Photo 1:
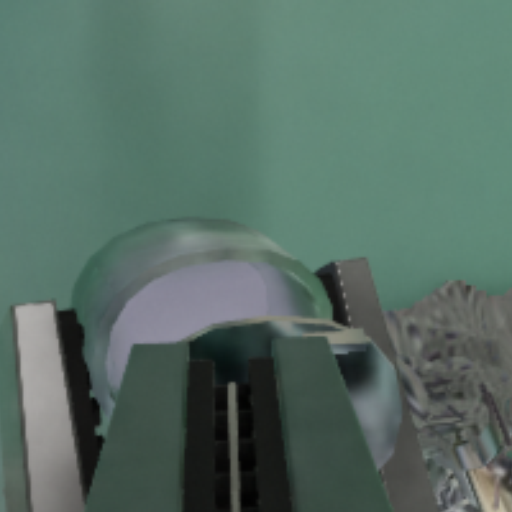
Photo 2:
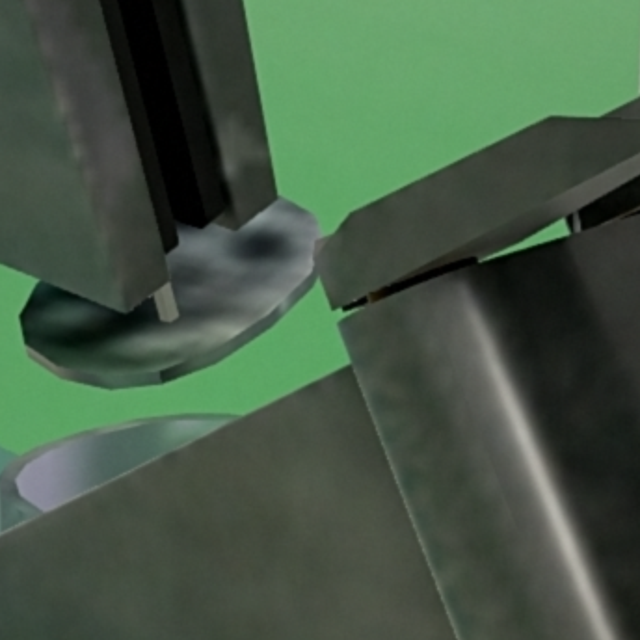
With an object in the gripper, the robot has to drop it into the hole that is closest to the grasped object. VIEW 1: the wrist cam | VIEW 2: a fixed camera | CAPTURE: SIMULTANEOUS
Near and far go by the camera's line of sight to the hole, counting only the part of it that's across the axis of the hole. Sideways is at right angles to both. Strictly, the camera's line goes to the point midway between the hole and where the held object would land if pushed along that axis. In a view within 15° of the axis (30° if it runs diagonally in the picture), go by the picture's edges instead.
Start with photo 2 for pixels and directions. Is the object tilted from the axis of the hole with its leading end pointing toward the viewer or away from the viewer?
Away
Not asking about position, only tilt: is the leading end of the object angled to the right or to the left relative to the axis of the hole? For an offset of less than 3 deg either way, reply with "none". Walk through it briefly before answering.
Leading end at [175, 291]
10 mm back along its center line: [144, 179]
If it were straight, that would be at [176, 162]
The difference has a component of 31.1 px to the left
At about 13.73 px/mm, that's 31.1 / 13.73 = 2.3 mm
Its tail end leans asin(2.3 / 10) = 13° that way, so its leading end points to the right
So: Right
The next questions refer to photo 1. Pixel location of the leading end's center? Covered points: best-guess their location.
[272, 412]
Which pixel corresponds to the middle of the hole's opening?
[218, 352]
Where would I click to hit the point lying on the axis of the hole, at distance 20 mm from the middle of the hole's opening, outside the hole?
[296, 440]
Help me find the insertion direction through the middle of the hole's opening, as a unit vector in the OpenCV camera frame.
[-0.40, -0.29, 0.87]
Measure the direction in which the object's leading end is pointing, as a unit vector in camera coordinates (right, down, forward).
[-0.07, -0.35, 0.94]
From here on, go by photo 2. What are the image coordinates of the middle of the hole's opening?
[175, 475]
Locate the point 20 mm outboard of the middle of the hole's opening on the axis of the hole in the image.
[177, 222]
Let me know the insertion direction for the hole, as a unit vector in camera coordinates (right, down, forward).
[-0.02, 0.96, 0.29]
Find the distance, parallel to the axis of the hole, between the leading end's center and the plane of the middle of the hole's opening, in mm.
14.6 mm
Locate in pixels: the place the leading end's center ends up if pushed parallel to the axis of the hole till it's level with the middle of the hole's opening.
[173, 474]
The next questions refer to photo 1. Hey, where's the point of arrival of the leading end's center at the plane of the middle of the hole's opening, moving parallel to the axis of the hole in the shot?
[217, 351]
